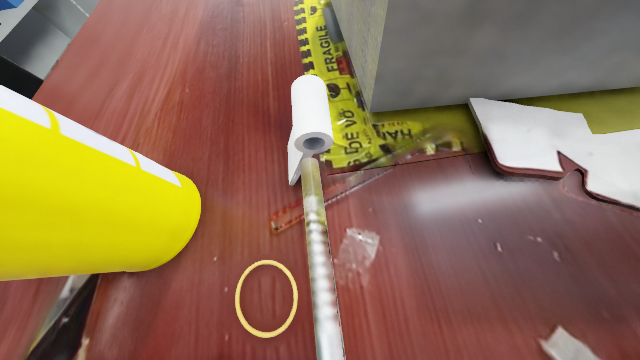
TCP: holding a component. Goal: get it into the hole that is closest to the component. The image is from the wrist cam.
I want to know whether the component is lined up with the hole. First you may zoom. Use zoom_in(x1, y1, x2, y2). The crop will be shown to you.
zoom_in(260, 110, 370, 220)
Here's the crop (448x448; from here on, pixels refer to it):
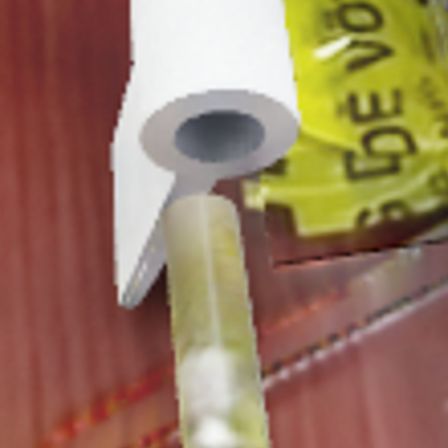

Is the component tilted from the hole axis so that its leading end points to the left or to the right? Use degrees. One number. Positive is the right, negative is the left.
-2

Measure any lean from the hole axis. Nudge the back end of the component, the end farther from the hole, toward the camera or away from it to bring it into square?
Away from it

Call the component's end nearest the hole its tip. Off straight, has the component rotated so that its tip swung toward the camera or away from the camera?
Away from the camera

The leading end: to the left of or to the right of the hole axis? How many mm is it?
left, 2.7 mm

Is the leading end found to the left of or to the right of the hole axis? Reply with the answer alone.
left
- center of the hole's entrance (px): x=219, y=137
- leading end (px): x=200, y=215
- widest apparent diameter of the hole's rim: 93 px
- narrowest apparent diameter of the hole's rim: 51 px
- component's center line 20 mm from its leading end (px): x=223, y=405
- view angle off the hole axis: 57 degrees
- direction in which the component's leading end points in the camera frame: [-0.13, -0.87, 0.47]
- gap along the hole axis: 9.1 mm
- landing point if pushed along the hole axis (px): x=193, y=138
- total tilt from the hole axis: 7 degrees
